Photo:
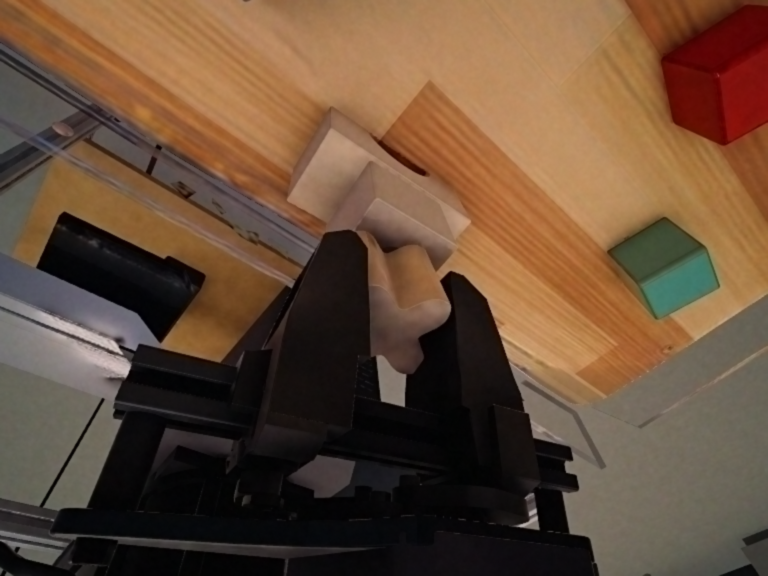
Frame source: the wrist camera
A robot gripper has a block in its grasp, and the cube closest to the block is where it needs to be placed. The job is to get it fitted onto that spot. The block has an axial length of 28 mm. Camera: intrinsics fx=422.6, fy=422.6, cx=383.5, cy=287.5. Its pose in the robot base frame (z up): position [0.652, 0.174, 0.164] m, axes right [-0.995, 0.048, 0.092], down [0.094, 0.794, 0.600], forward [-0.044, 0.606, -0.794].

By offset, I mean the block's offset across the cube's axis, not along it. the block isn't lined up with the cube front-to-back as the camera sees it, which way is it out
back, away from the camera
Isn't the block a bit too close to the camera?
No
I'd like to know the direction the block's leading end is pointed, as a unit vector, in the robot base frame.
[0.05, 0.05, -1.00]
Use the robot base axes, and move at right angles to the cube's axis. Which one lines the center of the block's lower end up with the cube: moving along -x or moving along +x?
-x
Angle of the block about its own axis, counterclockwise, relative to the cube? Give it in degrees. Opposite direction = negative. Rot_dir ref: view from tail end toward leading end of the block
14
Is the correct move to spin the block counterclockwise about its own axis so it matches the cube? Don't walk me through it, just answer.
no
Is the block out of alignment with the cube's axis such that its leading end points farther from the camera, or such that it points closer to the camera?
farther
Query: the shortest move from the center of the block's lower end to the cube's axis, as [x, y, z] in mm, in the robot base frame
[-4.6, -1.6, 0.0]
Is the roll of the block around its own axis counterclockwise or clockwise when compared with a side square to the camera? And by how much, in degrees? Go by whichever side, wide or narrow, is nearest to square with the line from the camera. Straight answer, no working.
clockwise, 31°
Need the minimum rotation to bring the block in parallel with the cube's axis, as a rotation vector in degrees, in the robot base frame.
[-3, 3, 0]
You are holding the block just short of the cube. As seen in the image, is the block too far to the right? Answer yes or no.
No
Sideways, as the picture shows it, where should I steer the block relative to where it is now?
Further right
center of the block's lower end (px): [376, 273]
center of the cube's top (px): [390, 260]
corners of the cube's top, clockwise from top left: [376, 196], [460, 247], [402, 312], [321, 273]
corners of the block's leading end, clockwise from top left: [350, 226], [429, 248], [399, 313], [326, 297]
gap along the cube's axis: 3.8 mm
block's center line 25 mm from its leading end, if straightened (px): [384, 330]
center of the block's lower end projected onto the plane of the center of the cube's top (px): [375, 266]
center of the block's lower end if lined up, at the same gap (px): [392, 267]
